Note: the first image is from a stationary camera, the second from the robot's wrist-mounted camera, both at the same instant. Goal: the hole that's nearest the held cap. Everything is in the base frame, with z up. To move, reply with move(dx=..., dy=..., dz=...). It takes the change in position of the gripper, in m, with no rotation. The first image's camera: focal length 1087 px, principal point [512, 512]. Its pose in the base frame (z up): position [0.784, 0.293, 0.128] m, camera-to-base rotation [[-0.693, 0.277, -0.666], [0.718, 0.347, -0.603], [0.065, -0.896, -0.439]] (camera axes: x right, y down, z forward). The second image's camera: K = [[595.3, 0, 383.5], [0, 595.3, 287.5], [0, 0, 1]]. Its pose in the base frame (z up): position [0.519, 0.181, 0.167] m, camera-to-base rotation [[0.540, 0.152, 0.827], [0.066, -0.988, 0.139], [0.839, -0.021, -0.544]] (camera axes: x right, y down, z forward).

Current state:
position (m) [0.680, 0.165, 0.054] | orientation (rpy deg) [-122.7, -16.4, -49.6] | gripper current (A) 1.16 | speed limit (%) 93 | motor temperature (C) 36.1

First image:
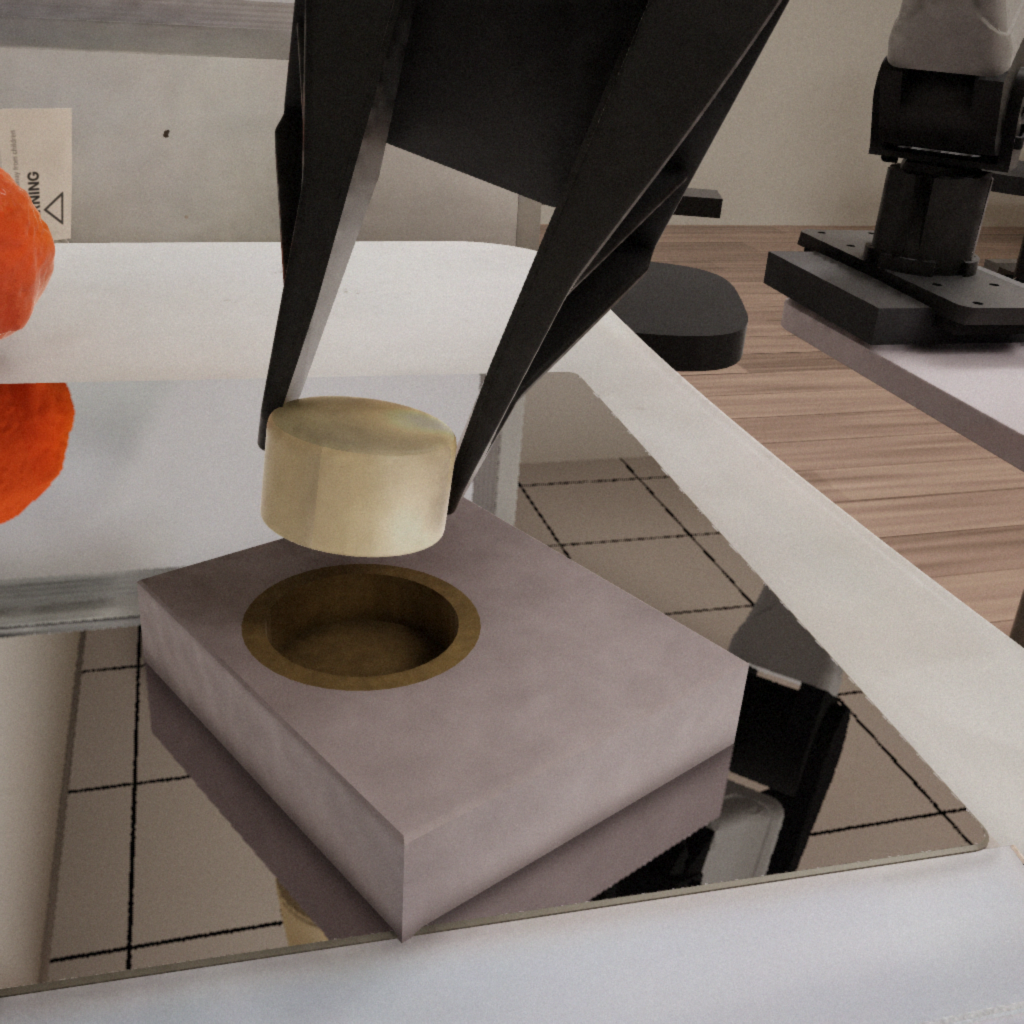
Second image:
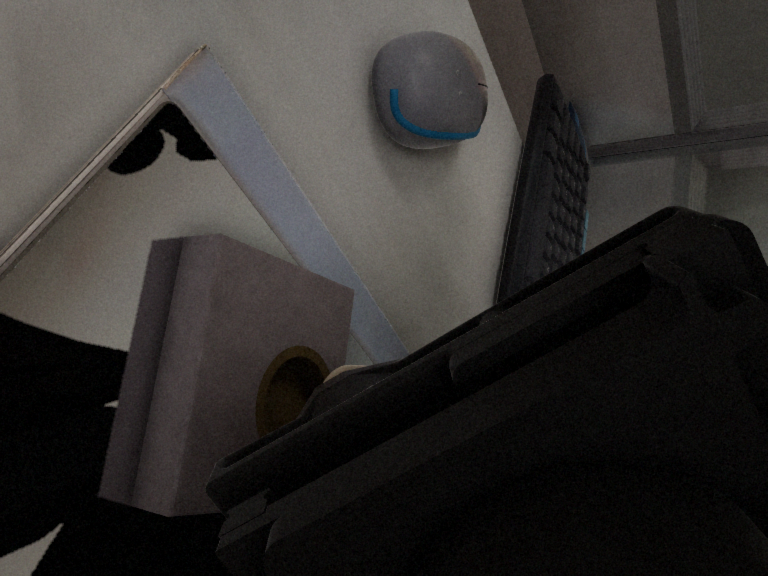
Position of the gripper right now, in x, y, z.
[0.680, 0.165, 0.054]
